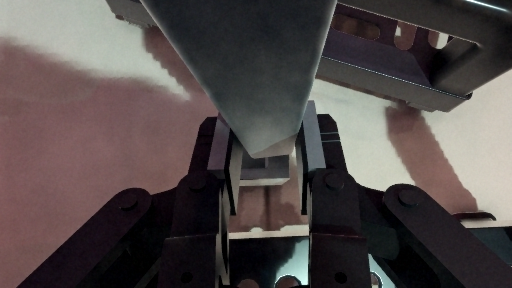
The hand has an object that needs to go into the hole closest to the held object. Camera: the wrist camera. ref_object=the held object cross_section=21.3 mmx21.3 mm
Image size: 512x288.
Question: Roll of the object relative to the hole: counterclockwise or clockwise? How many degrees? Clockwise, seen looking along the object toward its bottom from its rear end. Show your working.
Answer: Across its bottom, its midline runs from (248, 137) to (291, 132)
Matched to the hole, that would run from (248, 136) to (291, 134)
So it's rolled about 5° counterclockwise
Answer: counterclockwise, 5 degrees
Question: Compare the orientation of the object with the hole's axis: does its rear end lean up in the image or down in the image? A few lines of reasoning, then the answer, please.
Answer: Bottom at (269, 135)
50 mm back along its center line: (265, 111)
If it were straight, that would be at (278, 107)
The difference has a component of 4.3 px down in the image
At about 2.7 px/mm, that's 4.3 / 2.7 = 1.6 mm
Its rear end leans asin(1.6 / 50) = 2° that way, so its bottom points up in the image
Answer: down
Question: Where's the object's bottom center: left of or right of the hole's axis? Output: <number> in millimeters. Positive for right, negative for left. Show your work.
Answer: Bottom at (269, 135), hole at (246, 147)
Gap along the axis ≈ 8.9 mm
Pushed straight in, it lands at (268, 138)
Its miss has a component of 22.4 px right
Scale that way ≈ 1.94 px/mm
Offset = 22.4 / 1.94 = 11.5 mm
Answer: 11.5
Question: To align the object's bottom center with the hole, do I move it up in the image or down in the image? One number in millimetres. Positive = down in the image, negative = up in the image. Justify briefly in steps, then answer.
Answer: Bottom at (269, 135), hole at (246, 147)
Gap along the axis ≈ 8.9 mm
Pushed straight in, it lands at (268, 138)
Its miss has a component of 8.6 px up in the image
Scale that way ≈ 1.91 px/mm
Offset = 8.6 / 1.91 = 4.5 mm
Answer: 4.5
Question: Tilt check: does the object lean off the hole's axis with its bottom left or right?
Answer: right
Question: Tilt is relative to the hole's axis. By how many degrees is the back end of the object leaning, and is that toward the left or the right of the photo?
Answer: 5°, toward the left.
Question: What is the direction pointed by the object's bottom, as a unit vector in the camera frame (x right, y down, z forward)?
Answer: [0.06, 0.14, 0.99]
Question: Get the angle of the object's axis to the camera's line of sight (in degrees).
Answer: 10 degrees
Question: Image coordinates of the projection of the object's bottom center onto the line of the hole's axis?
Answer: (246, 144)
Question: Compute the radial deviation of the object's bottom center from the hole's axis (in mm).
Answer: 12.4 mm
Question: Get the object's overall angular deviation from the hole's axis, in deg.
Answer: 5 degrees
